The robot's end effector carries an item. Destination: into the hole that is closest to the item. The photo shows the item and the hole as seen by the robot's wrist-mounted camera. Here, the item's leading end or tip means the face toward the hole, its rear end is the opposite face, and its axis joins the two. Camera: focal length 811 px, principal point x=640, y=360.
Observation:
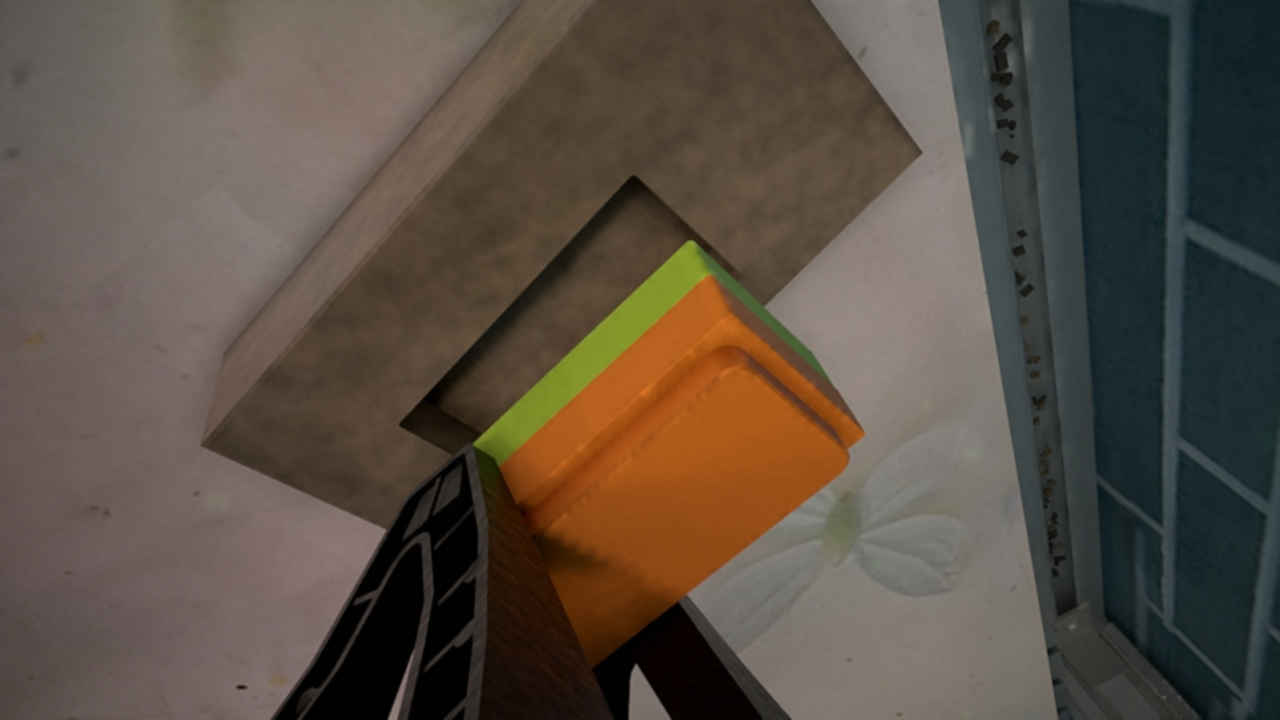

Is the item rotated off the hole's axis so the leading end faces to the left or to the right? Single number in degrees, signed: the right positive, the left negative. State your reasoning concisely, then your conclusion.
Leading end at x=607, y=432
20 mm back along its center line: x=631, y=523
If it were straight, that would be at x=643, y=519
The difference has a component of 12.8 px to the left
At about 7.25 px/mm, that's 12.8 / 7.25 = 1.8 mm
Its rear end leans asin(1.8 / 20) = 5° that way, so its leading end points to the right
Answer: 5
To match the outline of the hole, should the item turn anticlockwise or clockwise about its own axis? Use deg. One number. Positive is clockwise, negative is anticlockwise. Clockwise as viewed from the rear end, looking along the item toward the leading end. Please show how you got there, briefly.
Across its leading end, its midline runs from x=477, y=548 to x=757, y=300
Matched to the hole, that would run from x=477, y=549 to x=756, y=299
So it's rolled about 0°
Answer: 0
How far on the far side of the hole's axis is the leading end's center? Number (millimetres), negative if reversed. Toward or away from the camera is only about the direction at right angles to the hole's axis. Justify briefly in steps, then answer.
Leading end at x=607, y=432, hole at x=572, y=349
Gap along the axis ≈ 29.1 mm
Pushed straight in, it lands at x=569, y=339
Its miss has a component of 10.8 px nearer to the camera
Scale that way ≈ 4.44 px/mm
Offset = 10.8 / 4.44 = 2.4 mm
Answer: -2.4
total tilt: 5 degrees
